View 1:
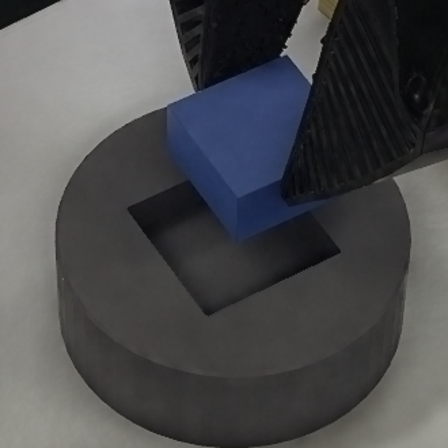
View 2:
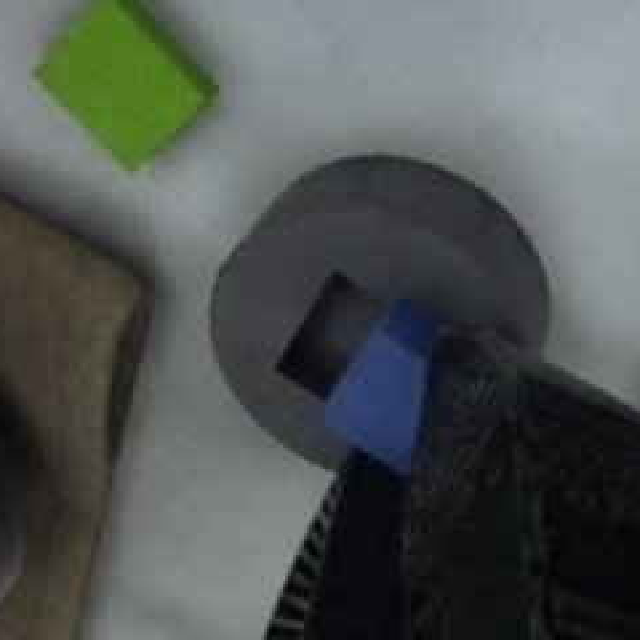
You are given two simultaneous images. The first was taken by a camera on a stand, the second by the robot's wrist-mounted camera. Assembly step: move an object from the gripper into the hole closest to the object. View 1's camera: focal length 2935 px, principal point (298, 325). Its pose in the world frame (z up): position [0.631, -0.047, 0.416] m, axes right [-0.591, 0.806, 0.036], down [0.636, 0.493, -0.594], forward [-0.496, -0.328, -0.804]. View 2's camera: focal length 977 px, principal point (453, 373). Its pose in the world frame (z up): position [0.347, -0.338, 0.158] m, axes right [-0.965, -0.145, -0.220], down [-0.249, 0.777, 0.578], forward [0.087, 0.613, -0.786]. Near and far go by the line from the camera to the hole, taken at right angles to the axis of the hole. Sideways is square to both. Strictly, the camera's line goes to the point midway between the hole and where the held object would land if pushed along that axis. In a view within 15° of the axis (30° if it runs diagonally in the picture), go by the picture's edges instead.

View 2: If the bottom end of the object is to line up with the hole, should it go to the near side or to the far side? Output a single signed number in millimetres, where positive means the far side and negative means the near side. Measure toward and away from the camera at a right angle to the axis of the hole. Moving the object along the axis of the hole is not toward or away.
5
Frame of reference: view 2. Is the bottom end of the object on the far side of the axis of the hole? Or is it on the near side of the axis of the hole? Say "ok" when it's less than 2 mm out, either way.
near side
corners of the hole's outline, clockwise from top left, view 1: (125, 208), (259, 147), (342, 252), (206, 316)
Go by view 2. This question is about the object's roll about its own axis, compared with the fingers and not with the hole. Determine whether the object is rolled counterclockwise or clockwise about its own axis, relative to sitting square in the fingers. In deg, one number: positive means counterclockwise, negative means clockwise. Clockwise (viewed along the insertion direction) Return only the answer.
-1
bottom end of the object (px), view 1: (261, 170)
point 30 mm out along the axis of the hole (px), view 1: (236, 116)
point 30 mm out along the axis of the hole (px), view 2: (311, 470)
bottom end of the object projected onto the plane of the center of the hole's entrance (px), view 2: (429, 365)
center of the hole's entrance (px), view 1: (233, 230)
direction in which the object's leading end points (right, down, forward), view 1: [-0.03, 0.61, 0.79]
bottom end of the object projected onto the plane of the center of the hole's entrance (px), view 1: (260, 181)
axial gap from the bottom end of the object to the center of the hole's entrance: 3 mm
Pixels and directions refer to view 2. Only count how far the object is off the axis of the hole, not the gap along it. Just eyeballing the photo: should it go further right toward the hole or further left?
It should go further left.
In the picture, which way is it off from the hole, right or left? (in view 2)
right
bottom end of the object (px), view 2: (424, 375)
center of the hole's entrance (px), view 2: (366, 361)
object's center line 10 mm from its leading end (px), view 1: (262, 132)
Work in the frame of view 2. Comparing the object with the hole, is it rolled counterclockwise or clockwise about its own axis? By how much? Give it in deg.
clockwise, 1 degree
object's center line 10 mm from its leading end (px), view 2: (411, 410)
